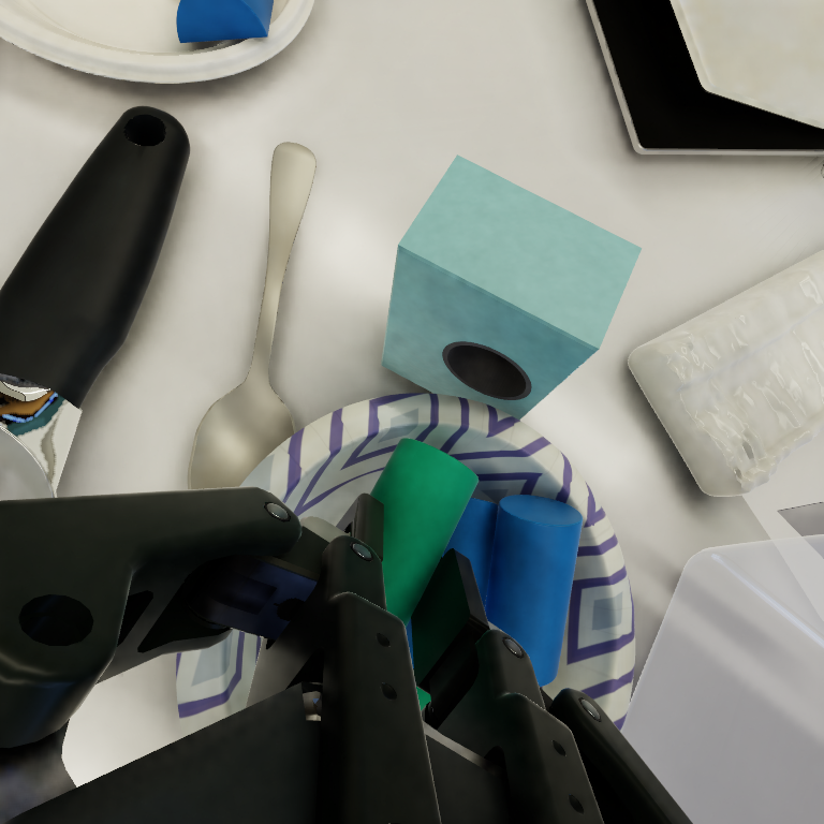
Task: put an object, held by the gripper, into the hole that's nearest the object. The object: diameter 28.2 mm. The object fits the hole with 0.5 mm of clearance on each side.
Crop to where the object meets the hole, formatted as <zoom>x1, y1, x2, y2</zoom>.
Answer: <zoom>210, 280, 600, 670</zoom>
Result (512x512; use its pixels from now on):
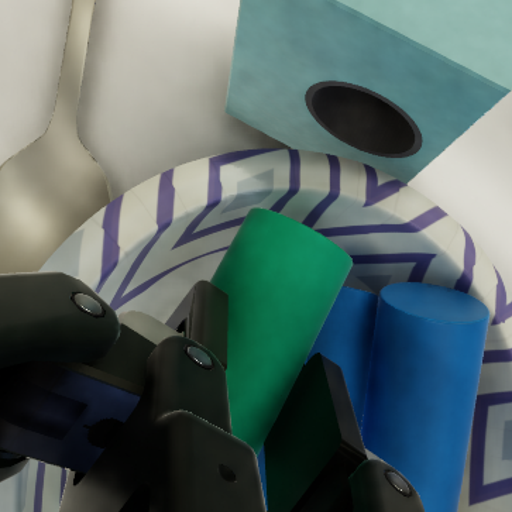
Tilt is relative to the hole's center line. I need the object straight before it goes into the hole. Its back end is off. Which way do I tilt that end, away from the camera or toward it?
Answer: Toward the camera.
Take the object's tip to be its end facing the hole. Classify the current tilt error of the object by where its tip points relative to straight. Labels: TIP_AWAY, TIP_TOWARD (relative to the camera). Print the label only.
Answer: TIP_TOWARD
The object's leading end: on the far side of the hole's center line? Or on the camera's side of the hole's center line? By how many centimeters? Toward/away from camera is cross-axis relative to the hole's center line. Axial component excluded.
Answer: 0.0 cm
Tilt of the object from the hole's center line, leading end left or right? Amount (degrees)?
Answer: Right, 1°
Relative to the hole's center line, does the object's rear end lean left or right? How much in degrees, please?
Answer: Left, 1°
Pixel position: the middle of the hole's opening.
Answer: (361,121)
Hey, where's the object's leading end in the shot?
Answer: (301,236)
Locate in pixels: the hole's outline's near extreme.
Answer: (374,96)
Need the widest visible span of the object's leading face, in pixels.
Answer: 116 px
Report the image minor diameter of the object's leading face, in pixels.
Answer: 22 px
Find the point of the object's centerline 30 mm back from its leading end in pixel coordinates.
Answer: (242,348)
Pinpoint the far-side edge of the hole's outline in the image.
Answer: (350,142)
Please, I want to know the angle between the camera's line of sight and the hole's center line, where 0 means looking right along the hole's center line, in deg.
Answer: 63°
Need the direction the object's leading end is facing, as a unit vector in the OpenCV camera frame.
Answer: [0.47, -0.85, 0.25]
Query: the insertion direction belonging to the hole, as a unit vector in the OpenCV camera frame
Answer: [0.46, -0.82, 0.33]
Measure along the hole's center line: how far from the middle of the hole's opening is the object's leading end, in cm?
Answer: 3.5 cm
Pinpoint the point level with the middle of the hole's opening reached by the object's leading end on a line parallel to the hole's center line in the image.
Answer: (360,121)
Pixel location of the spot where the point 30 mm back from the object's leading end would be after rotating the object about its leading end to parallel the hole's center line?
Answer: (243,348)
